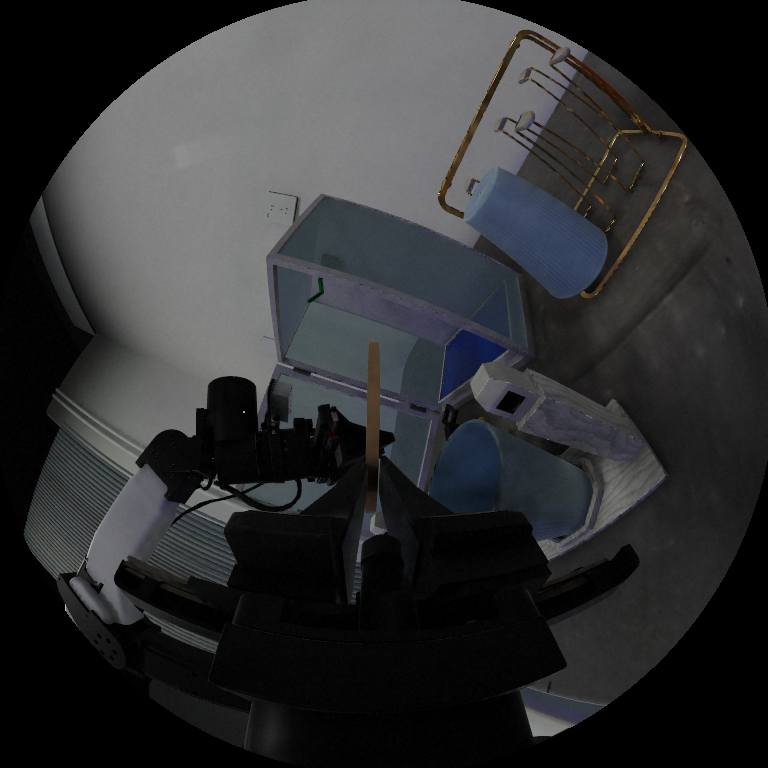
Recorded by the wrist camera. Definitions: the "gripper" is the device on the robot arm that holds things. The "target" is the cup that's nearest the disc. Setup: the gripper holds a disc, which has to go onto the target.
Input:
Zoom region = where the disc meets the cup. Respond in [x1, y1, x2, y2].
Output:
[260, 320, 580, 640]
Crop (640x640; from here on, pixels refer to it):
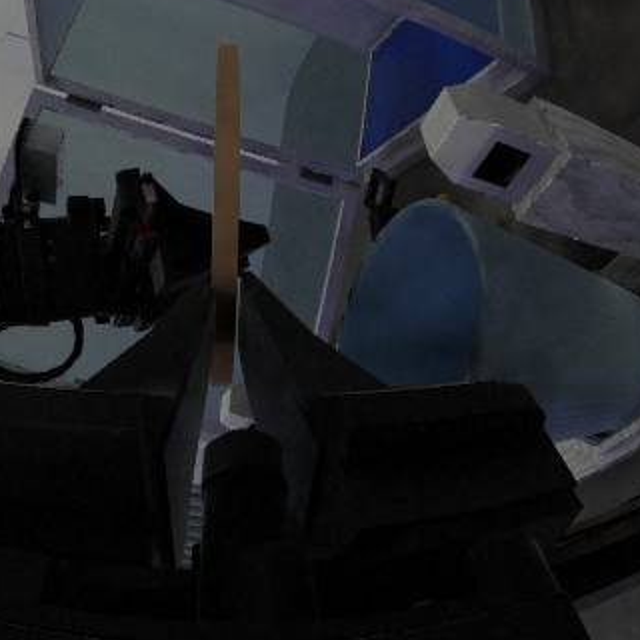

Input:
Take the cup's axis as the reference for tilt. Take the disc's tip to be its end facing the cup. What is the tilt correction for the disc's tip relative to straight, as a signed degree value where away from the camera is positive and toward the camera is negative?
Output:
+9°

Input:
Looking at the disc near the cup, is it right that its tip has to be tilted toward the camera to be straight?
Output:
No

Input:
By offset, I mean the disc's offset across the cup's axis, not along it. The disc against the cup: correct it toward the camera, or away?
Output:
toward the camera

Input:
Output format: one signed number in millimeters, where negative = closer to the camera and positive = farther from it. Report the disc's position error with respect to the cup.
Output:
31.6

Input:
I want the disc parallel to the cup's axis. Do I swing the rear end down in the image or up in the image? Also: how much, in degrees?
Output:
up, 15°

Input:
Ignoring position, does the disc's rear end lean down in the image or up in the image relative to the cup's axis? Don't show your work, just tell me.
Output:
down

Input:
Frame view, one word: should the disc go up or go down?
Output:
down

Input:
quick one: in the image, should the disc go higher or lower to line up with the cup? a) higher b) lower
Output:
b

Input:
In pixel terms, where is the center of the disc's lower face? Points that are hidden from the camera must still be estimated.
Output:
(231, 213)

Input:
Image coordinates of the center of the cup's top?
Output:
(395, 329)

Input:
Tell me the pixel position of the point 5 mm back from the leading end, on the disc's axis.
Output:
(215, 213)

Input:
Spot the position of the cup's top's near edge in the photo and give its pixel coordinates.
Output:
(477, 358)

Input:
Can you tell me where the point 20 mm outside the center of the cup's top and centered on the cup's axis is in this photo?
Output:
(336, 317)

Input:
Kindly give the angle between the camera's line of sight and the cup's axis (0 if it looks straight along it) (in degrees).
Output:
60°

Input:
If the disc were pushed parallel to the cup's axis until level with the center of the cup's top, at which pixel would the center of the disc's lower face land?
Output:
(369, 252)
